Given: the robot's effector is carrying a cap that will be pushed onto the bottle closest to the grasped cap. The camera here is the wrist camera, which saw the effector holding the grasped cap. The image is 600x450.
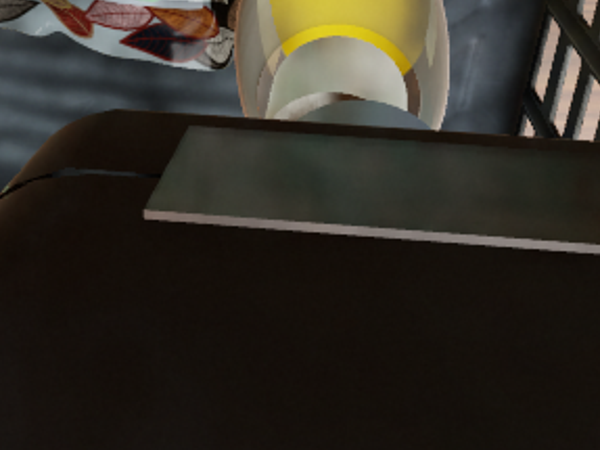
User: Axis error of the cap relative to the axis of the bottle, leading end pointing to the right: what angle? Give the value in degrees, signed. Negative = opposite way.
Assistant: -1
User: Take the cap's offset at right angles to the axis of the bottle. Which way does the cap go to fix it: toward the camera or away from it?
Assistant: Toward the camera, 2 mm.
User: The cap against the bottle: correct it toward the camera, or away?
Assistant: toward the camera
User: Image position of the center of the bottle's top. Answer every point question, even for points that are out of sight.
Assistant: x=332, y=162
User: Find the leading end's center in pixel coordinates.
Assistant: x=359, y=183
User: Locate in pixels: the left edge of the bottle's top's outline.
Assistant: x=256, y=156
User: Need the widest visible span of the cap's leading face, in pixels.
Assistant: 188 px
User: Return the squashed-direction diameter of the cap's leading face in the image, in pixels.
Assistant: 160 px
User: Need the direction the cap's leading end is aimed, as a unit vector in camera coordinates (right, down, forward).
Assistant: [0.06, -0.40, 0.91]
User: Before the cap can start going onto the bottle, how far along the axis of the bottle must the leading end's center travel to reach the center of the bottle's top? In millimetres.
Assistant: 3 mm
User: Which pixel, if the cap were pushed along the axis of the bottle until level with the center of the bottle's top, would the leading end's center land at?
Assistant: x=359, y=174
